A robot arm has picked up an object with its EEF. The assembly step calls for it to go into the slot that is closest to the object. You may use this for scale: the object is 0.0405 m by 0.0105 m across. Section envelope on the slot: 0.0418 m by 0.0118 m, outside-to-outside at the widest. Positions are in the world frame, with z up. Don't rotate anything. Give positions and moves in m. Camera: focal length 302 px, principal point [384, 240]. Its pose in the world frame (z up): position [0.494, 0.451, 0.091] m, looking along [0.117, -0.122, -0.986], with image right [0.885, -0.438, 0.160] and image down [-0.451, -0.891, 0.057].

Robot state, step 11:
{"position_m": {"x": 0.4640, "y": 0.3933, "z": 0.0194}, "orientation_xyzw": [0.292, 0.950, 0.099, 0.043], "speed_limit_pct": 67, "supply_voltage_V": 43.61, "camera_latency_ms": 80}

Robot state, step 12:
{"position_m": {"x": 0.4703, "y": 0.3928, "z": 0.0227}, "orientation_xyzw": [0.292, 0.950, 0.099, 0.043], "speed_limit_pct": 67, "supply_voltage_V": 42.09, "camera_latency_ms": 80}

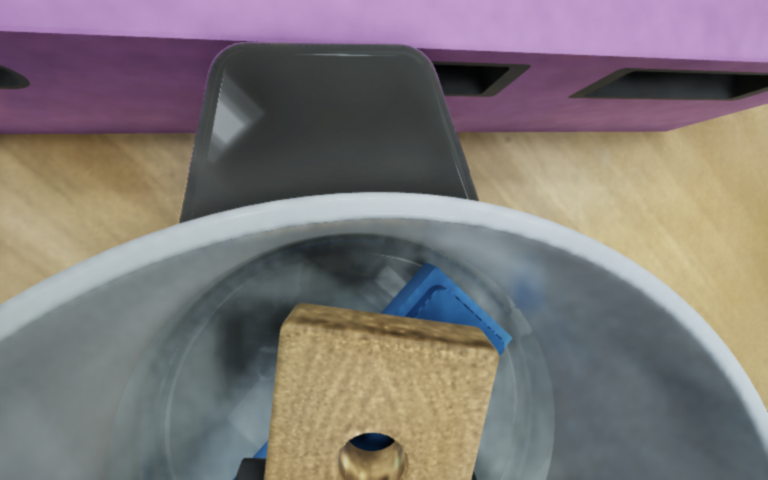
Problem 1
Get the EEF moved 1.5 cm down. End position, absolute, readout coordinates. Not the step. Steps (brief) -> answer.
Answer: Now at {"x": 0.4703, "y": 0.3928, "z": 0.0227}
Move by {"x": 0.0000, "y": 0.0000, "z": -0.0150}
x: 0.4703 + 0.0000 = 0.4703
y: 0.3928 + 0.0000 = 0.3928
z: 0.0227 - 0.0150 = 0.0077
Answer: {"x": 0.4703, "y": 0.3928, "z": 0.0077}
